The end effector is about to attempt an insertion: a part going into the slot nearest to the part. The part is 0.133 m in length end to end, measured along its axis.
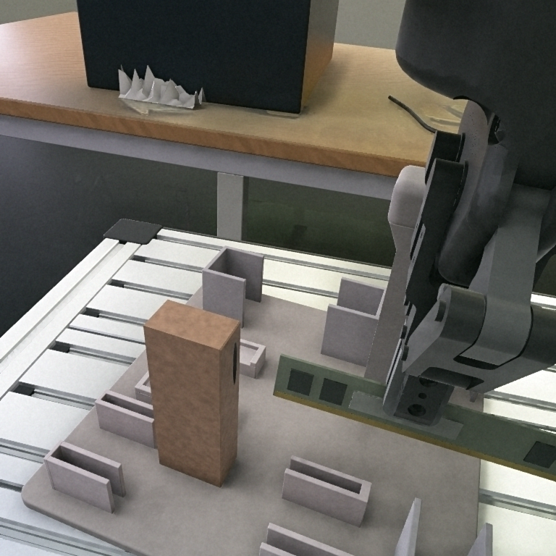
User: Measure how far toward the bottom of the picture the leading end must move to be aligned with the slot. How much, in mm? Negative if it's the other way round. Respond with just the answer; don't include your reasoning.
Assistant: 1.1
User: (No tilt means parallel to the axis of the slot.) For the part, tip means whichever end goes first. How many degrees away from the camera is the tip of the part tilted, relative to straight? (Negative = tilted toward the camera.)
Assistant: -6°
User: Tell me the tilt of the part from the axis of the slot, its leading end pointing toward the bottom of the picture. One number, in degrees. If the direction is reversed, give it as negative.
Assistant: 1
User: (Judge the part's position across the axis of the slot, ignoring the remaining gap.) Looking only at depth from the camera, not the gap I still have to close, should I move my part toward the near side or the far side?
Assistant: Toward the far side.
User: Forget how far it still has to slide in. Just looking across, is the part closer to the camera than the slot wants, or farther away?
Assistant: closer
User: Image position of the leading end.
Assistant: (276, 374)
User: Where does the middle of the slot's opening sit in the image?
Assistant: (234, 364)
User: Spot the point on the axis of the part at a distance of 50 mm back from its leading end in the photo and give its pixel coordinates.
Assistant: (391, 409)
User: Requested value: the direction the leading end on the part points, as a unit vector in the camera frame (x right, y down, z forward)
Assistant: [-0.96, -0.26, 0.14]
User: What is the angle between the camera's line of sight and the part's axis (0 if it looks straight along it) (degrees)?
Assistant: 85°
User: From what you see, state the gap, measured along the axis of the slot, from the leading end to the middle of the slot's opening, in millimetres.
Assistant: 20.4 mm
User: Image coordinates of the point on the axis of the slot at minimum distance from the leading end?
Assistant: (277, 377)
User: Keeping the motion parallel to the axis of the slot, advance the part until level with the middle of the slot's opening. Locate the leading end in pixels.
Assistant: (233, 361)
